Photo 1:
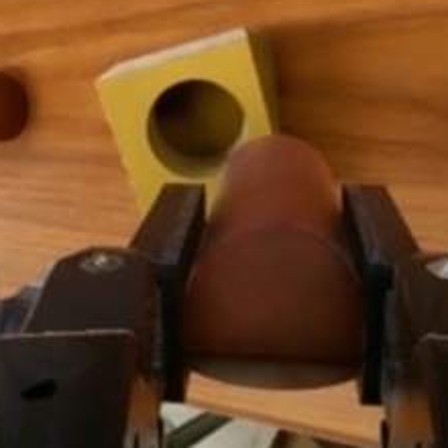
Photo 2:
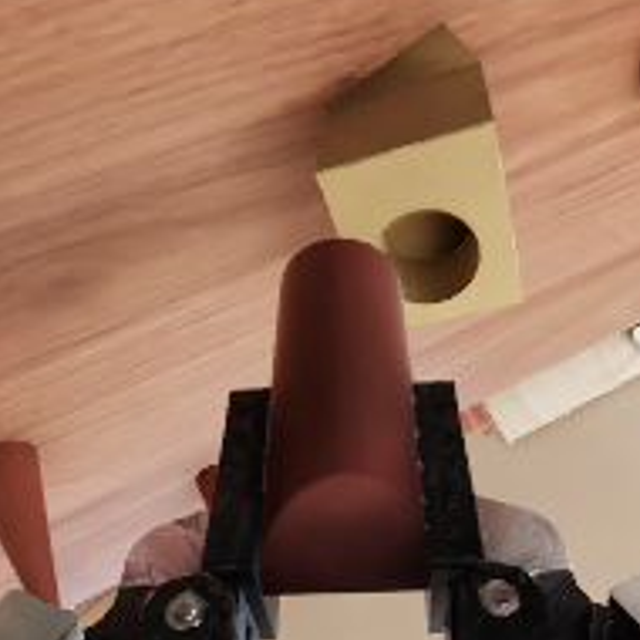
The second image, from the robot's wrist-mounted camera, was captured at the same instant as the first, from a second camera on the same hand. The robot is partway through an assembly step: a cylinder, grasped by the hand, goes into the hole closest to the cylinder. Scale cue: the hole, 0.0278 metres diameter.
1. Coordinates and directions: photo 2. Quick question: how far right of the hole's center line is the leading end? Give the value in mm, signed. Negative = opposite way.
-20.2
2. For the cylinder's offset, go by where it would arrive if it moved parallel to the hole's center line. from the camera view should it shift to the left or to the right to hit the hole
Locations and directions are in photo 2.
to the right
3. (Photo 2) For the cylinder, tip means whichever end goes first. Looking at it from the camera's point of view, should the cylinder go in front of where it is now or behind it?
behind
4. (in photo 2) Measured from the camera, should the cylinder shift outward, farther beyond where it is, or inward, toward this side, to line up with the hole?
Outward
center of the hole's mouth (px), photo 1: (197, 130)
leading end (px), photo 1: (275, 189)
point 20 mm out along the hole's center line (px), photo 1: (194, 147)
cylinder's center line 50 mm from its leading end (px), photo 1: (274, 274)
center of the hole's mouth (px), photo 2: (426, 259)
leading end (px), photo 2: (340, 291)
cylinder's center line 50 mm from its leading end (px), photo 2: (343, 462)
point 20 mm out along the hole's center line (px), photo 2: (428, 304)
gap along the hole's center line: 27.5 mm
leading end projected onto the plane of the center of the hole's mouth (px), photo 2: (349, 229)
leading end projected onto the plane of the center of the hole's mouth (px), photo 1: (268, 160)
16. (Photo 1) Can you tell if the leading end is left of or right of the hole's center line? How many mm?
right, 19.7 mm
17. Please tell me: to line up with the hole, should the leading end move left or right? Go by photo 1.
left
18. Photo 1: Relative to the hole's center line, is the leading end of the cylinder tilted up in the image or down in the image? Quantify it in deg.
down, 1°
